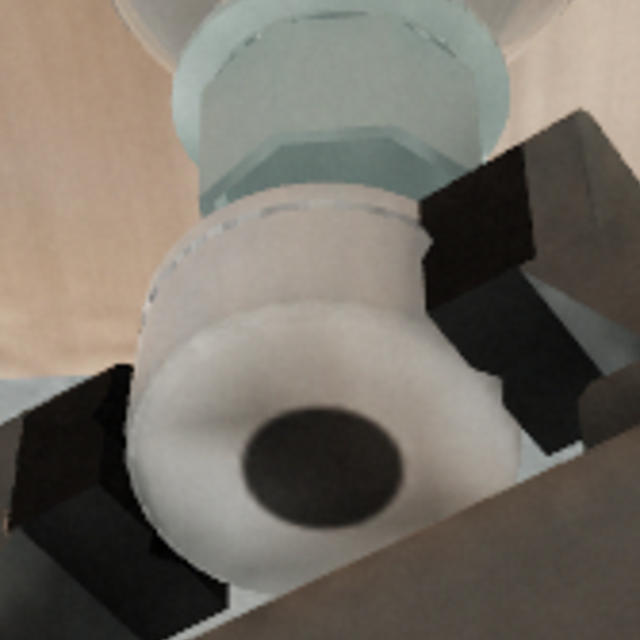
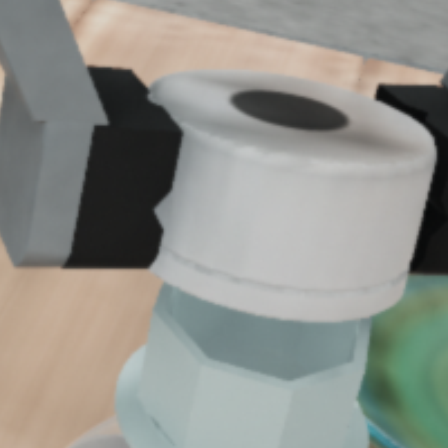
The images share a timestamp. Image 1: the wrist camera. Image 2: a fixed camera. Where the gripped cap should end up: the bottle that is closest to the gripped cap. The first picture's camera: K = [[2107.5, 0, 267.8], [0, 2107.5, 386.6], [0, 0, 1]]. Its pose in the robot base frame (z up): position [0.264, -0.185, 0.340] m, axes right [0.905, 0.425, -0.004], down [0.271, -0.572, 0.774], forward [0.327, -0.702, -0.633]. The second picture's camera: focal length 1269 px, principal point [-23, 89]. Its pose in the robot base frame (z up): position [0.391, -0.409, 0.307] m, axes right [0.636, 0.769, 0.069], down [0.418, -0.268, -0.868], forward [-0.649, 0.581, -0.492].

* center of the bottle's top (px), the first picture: [344, 231]
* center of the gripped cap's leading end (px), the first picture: [327, 335]
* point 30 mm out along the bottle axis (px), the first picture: [352, 510]
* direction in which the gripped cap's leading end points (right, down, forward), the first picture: [0.04, -0.63, 0.78]
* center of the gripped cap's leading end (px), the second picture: [258, 255]
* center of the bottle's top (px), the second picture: [263, 312]
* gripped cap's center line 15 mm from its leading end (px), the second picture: [284, 130]
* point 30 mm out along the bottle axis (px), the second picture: [314, 91]
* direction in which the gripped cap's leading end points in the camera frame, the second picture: [-0.12, 0.95, 0.30]
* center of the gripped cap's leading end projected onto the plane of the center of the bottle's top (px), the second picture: [244, 321]
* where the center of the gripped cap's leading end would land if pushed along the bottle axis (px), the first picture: [325, 252]
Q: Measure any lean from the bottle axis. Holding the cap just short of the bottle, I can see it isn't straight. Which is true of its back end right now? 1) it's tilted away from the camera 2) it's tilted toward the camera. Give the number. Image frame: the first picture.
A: 2
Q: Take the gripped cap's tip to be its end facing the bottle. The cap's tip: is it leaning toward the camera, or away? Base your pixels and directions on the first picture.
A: away
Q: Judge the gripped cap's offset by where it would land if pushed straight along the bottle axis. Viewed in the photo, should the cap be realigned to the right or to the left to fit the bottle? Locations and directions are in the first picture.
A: Right
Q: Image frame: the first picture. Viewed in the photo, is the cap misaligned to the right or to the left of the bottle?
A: Left
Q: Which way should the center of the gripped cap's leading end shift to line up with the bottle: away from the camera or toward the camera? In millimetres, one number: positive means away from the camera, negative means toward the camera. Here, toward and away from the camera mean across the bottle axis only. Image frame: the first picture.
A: -3
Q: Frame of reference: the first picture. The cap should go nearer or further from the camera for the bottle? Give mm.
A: Nearer, 3 mm.
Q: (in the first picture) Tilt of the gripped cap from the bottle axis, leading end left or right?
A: right
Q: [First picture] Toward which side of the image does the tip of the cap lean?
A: Right
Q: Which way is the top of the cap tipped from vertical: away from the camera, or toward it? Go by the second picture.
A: away
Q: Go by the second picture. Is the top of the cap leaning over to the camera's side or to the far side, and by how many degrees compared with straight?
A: To the far side, 12.0 degrees.
